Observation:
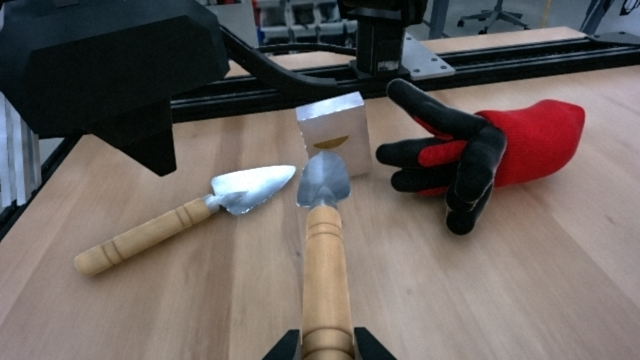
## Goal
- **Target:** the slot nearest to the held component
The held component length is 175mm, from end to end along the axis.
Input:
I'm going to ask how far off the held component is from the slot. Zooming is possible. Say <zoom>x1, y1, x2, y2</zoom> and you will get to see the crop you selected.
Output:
<zoom>200, 70, 380, 250</zoom>
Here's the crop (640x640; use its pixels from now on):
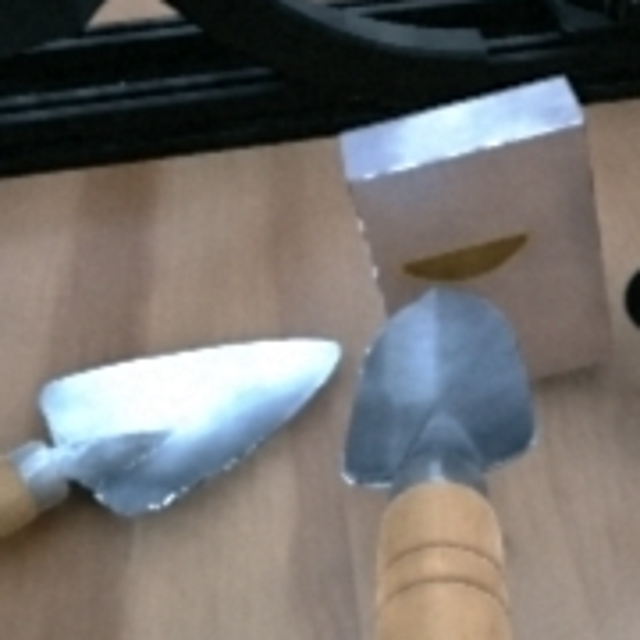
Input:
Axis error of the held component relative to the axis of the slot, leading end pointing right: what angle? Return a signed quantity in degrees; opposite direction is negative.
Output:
5
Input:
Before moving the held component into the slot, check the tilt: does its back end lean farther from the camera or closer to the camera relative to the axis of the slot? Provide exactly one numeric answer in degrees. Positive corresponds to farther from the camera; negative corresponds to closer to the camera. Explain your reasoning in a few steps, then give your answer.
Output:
Leading end at (437, 287)
50 mm back along its center line: (440, 416)
If it were straight, that would be at (478, 454)
The difference has a component of 41.5 px closer to the camera
At about 4.27 px/mm, that's 41.5 / 4.27 = 9.7 mm
Its back end leans asin(9.7 / 50) = 11° that way, so its leading end points farther from the camera
So: -11
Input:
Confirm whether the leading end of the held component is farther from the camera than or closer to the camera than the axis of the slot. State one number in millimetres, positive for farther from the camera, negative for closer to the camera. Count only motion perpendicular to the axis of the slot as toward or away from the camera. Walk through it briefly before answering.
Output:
Leading end at (437, 287), slot at (467, 263)
Gap along the axis ≈ 17.9 mm
Pushed straight in, it lands at (425, 240)
Its miss has a component of 33.4 px closer to the camera
Scale that way ≈ 3.77 px/mm
Offset = 33.4 / 3.77 = 8.9 mm
So: -8.9
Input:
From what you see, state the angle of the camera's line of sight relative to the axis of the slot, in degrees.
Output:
35°
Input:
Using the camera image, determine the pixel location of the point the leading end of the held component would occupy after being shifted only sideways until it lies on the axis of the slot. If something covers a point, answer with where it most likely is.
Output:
(481, 311)
